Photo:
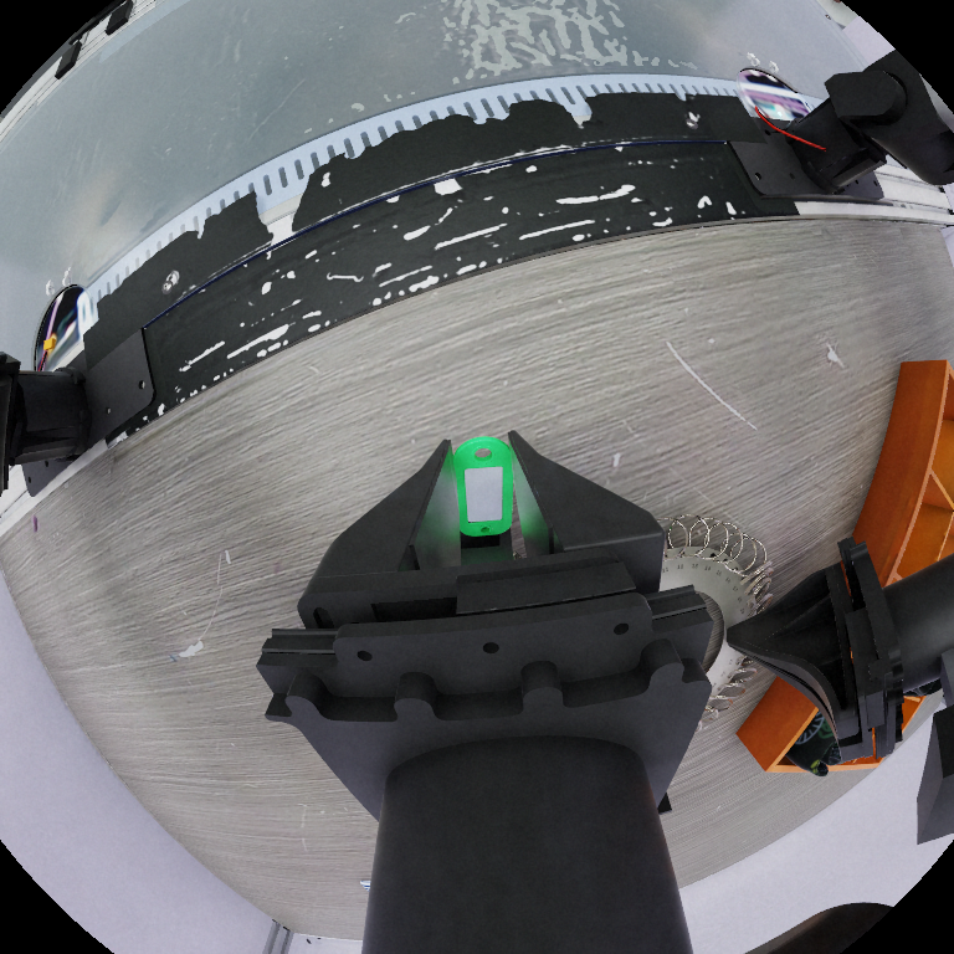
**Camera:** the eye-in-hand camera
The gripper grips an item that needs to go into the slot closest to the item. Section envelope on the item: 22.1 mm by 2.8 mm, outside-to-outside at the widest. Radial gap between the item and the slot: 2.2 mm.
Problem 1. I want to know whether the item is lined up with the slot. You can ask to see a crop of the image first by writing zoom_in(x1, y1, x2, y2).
zoom_in(420, 400, 610, 590)
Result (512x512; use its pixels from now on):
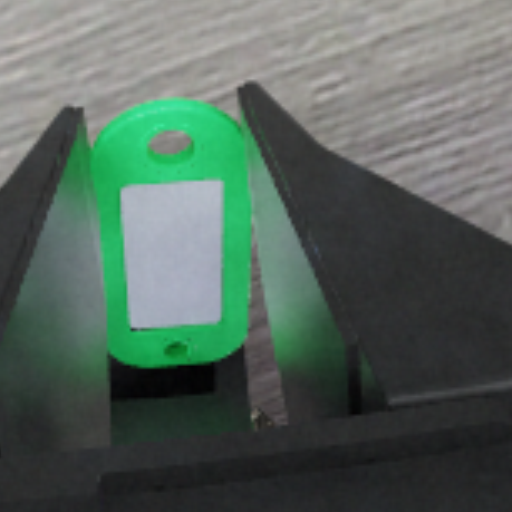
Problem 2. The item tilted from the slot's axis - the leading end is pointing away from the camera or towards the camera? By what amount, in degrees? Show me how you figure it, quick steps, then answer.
If it were straight, the item would be seen about 39° from end-on
It's seen about 41° from end-on
Its back end leans 41 - 39 = 2° away from the camera, so its leading end points towards the camera
So: 2° towards
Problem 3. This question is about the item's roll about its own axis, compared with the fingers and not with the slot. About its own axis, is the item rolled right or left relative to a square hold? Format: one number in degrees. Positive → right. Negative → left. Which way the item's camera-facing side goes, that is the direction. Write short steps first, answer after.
Across its leading end, its midline runs from (124, 365) to (228, 357)
Square in the fingers, that would run from (124, 364) to (228, 358)
So it's rolled about 2° right
So: 2
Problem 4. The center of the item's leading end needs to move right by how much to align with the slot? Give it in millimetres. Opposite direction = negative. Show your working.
Leading end at (176, 361), slot at (134, 381)
Gap along the axis ≈ 5.2 mm
Pushed straight in, it lands at (176, 381)
Its miss has a component of 42.7 px right
Scale that way ≈ 6.25 px/mm
Offset = 42.7 / 6.25 = 6.8 mm
So: -6.8
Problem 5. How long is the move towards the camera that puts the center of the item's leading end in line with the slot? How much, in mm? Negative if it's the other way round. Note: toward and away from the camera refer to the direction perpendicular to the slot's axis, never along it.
-0.3
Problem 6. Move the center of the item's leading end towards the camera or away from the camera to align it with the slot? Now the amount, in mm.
0.3 mm away
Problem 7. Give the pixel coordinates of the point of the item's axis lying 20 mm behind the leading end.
(173, 270)
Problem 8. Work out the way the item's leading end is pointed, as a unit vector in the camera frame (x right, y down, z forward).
[0.03, 0.75, 0.66]
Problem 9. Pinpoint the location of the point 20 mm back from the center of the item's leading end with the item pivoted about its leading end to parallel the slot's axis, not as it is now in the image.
(175, 273)
